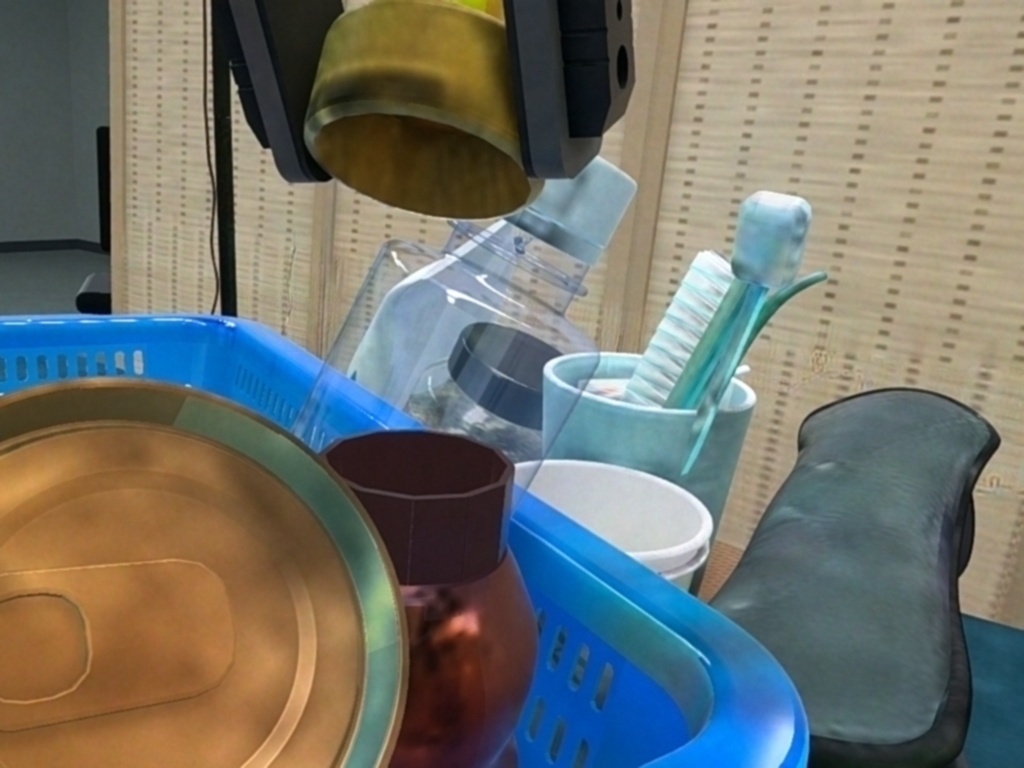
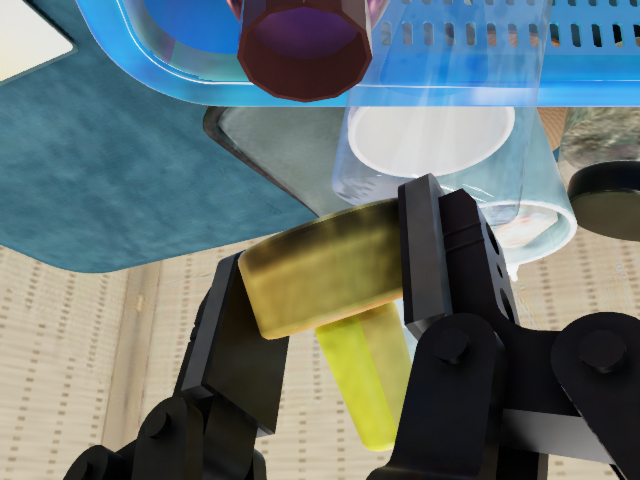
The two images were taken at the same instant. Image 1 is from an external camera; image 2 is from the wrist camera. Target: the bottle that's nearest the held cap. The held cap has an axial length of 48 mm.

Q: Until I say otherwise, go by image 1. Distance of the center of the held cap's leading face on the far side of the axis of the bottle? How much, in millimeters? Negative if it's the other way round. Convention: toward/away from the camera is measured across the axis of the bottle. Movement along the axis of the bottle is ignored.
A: 4.0

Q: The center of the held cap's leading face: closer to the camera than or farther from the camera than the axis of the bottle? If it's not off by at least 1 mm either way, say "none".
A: farther

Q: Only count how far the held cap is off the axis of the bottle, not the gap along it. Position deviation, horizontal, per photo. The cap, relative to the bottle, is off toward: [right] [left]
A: Left

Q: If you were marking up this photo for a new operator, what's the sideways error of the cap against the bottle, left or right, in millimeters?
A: Left, 2.1 mm

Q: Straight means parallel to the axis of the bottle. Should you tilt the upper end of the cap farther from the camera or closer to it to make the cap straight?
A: closer

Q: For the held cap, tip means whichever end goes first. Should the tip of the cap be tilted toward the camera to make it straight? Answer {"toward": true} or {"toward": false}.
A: {"toward": false}

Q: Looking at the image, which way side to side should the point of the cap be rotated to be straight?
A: Right

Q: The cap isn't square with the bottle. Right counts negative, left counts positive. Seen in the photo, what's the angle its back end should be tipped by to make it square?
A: 7.6°
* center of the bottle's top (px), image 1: [417, 459]
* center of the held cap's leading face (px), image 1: [423, 172]
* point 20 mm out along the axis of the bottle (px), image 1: [424, 351]
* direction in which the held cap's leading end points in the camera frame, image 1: [-0.17, 0.96, -0.20]
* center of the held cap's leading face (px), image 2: [324, 227]
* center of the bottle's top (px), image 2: [304, 58]
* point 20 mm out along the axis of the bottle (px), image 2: [304, 119]
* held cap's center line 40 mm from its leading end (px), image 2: [384, 403]
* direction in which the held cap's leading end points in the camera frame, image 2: [-0.32, -0.94, 0.10]
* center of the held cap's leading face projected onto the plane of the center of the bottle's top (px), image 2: [321, 58]
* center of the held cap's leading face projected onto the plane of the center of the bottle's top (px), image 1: [406, 451]

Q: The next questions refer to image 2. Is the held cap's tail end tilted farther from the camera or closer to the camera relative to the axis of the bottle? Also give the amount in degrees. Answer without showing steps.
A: farther, 20.1°
